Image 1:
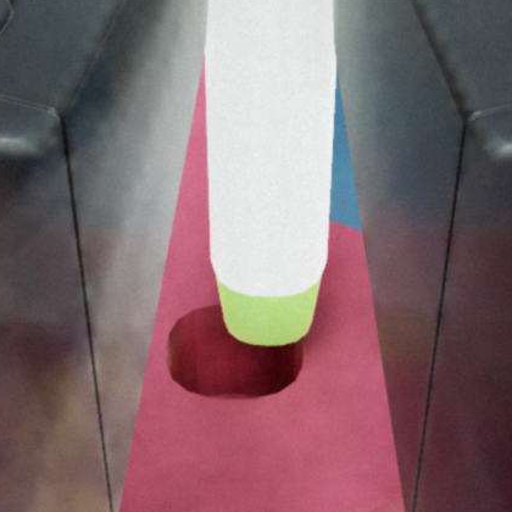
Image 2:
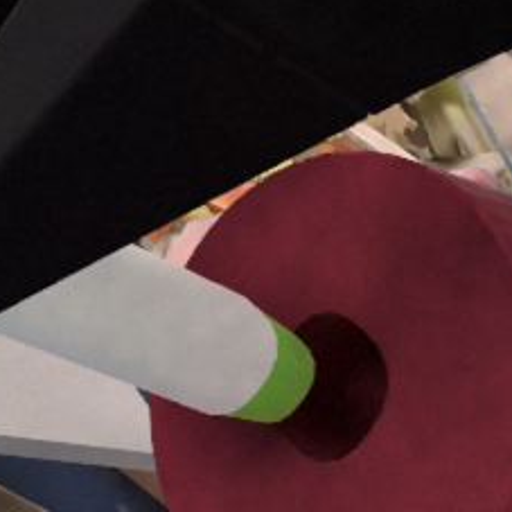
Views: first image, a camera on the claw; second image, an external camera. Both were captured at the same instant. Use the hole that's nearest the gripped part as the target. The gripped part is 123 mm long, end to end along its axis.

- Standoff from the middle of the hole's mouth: 3 mm
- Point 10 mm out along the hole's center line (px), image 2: (265, 376)
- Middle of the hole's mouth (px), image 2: (325, 386)
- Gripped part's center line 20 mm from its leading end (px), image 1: (269, 181)
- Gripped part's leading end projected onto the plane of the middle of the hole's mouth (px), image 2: (296, 380)
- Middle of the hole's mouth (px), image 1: (234, 349)
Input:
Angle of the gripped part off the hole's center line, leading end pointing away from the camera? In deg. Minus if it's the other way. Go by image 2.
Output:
4
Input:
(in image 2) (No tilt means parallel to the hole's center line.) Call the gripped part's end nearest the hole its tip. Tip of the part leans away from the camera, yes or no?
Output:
Yes
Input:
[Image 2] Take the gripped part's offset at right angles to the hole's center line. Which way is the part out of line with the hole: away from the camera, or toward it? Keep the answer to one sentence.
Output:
It is out of line away from the camera.
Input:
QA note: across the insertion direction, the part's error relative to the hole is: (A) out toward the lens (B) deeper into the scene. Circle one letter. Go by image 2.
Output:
B
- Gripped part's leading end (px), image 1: (268, 316)
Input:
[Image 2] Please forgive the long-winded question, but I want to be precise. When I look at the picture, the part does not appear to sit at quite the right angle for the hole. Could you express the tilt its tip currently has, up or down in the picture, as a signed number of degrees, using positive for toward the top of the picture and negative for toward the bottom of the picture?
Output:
-8°
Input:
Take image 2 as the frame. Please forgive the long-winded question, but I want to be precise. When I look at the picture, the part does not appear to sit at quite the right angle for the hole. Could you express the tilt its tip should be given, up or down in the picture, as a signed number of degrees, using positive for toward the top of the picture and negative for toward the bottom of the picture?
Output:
+8°
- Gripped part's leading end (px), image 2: (278, 377)
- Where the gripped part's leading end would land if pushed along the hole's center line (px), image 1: (268, 337)
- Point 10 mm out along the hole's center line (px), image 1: (234, 276)
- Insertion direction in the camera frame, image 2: [0.67, 0.21, 0.71]
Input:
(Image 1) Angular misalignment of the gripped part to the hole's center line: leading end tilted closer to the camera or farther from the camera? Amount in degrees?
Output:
9 deg farther
